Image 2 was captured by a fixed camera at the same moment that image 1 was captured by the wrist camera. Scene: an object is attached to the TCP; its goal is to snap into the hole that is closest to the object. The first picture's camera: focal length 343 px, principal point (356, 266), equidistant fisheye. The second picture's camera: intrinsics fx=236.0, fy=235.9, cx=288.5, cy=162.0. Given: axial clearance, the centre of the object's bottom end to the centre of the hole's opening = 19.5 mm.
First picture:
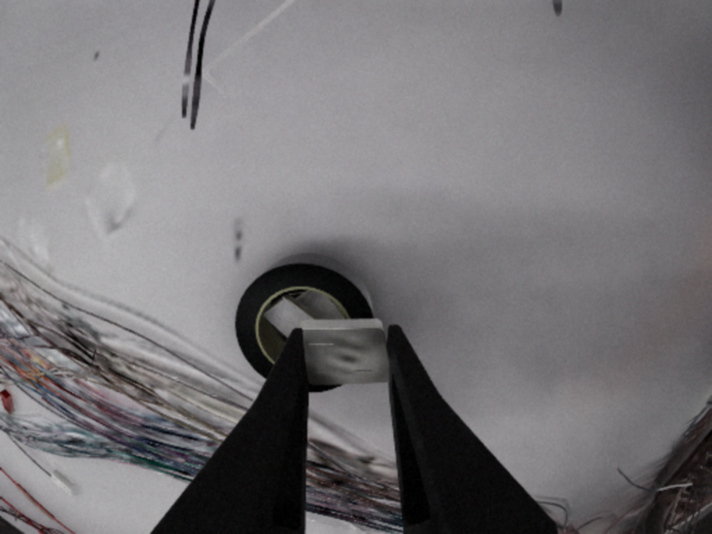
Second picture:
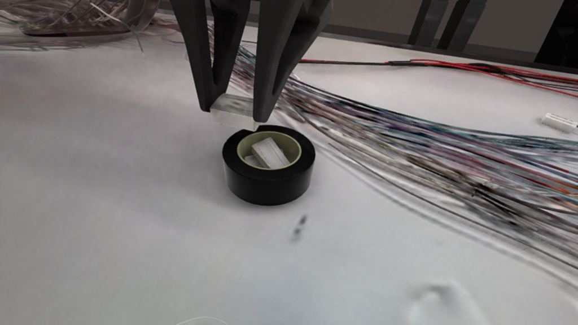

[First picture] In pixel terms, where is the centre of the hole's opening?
(303, 334)
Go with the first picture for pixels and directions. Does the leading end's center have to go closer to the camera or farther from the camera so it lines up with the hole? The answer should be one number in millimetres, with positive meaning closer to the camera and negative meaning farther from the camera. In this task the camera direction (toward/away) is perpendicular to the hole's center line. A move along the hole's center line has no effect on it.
-7.8
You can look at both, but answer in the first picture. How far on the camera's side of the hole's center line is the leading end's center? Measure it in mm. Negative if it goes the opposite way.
7.8
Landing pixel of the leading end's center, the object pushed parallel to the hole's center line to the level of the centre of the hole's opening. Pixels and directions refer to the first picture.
(347, 323)
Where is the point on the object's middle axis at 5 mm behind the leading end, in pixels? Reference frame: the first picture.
(347, 352)
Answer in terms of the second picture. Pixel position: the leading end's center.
(238, 117)
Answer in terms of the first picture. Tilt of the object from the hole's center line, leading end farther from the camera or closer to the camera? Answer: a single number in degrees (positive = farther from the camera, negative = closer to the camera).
1
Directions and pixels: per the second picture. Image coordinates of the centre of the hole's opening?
(269, 148)
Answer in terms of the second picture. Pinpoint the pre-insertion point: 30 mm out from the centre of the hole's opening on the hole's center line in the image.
(270, 103)
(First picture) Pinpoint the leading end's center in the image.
(347, 345)
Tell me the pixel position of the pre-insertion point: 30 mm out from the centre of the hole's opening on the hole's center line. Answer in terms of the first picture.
(291, 372)
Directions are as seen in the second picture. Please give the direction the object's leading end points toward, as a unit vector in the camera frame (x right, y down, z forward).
[-0.06, 0.76, 0.64]
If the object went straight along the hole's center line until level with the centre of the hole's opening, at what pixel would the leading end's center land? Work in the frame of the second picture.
(240, 145)
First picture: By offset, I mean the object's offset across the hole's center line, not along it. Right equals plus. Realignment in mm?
-16.4 mm
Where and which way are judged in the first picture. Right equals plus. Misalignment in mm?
16.4 mm
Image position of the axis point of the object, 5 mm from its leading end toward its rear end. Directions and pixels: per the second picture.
(237, 109)
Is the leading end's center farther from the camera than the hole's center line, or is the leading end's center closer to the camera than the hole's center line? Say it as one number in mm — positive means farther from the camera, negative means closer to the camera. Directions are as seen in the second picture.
3.2
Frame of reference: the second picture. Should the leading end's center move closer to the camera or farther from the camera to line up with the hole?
Closer
